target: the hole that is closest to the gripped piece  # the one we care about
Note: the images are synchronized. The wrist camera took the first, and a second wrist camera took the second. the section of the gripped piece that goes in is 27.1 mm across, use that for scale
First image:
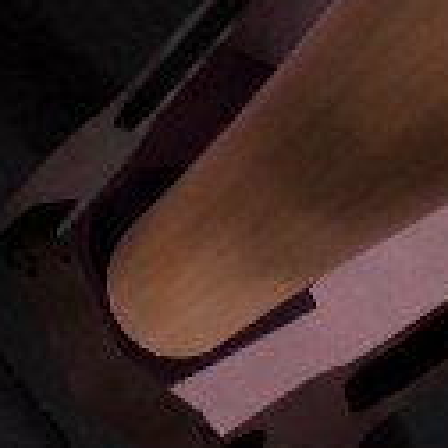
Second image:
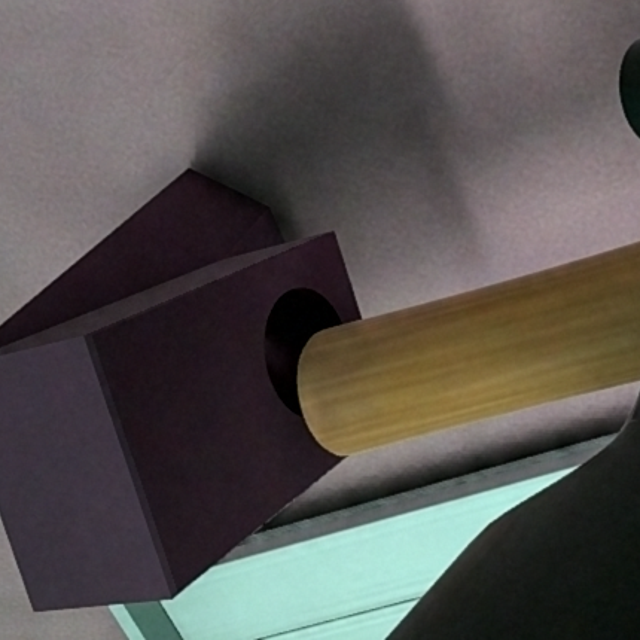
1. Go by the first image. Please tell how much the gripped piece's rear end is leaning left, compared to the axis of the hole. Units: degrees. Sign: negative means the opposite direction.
-5
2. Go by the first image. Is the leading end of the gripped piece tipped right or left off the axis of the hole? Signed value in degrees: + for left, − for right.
5
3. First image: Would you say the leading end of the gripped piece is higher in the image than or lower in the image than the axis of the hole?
Lower
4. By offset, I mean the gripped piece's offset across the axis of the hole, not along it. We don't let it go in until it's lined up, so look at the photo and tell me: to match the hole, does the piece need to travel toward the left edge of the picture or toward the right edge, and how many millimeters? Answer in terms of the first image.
Toward the left edge, 2.0 mm
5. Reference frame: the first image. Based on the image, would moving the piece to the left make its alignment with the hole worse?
No
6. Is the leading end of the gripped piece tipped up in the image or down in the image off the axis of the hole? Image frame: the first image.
Down
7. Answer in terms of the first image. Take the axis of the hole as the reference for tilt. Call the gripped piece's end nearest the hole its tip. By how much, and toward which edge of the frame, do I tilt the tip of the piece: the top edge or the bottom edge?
5° toward the top edge
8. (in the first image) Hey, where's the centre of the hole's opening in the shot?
(162,238)
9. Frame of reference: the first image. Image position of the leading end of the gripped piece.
(175,284)
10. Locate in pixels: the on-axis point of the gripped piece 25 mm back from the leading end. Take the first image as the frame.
(217,250)
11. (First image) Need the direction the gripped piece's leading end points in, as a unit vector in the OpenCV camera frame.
[-0.36, 0.45, 0.82]
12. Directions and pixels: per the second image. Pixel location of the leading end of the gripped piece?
(330,393)
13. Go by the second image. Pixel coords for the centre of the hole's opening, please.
(309,352)
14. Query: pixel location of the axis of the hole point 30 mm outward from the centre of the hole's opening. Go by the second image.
(424,328)
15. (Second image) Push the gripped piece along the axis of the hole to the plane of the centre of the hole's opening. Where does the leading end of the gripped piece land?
(314,396)
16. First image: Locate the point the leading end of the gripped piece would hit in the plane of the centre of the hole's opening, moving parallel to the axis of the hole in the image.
(170,288)
